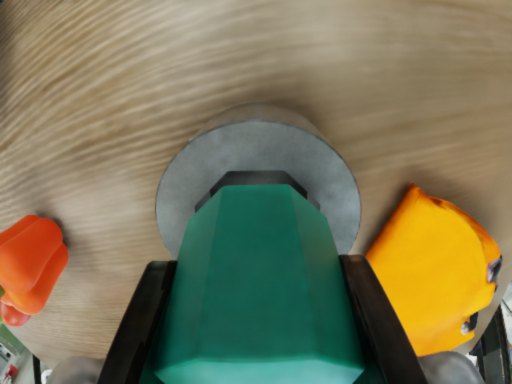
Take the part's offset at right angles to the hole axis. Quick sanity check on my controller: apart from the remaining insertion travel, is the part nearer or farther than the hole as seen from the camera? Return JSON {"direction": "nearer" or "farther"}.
{"direction": "nearer"}
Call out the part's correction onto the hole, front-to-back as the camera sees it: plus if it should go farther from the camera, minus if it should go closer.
+2 mm
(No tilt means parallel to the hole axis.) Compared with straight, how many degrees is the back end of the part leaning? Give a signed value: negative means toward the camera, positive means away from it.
+8°
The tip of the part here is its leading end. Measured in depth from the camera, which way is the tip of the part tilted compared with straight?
Toward the camera
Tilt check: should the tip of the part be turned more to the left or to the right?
right
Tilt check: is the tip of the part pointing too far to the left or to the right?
left
